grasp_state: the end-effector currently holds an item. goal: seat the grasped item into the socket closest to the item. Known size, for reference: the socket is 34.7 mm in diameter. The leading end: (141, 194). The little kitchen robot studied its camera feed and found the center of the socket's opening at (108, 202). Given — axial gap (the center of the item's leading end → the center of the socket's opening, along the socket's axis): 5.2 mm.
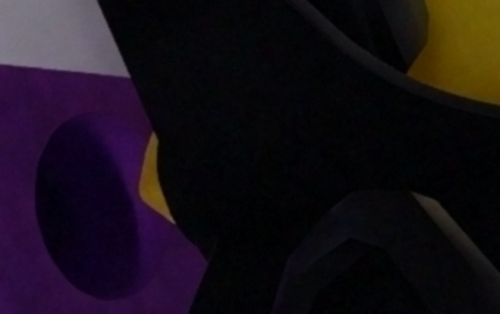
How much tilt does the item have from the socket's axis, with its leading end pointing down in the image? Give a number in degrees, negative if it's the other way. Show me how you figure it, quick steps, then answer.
Leading end at (141, 194)
50 mm back along its center line: (410, 87)
If it were straight, that would be at (404, 138)
The difference has a component of 52.2 px up in the image
At about 6.76 px/mm, that's 52.2 / 6.76 = 7.7 mm
Its rear end leans asin(7.7 / 50) = 9° that way, so its leading end points down in the image
So: 9

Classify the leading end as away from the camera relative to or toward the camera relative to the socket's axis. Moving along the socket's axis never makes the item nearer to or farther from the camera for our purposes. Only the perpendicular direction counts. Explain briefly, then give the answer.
Leading end at (141, 194), socket at (108, 202)
Gap along the axis ≈ 5.2 mm
Pushed straight in, it lands at (121, 199)
Its miss has a component of 13.2 px away from the camera
Scale that way ≈ 3.75 px/mm
Offset = 13.2 / 3.75 = 3.5 mm
So: away

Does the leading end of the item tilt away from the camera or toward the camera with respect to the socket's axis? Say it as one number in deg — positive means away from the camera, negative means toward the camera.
-21
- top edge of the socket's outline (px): (90, 111)
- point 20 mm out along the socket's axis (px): (192, 185)
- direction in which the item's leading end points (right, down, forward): [-0.86, 0.40, 0.32]
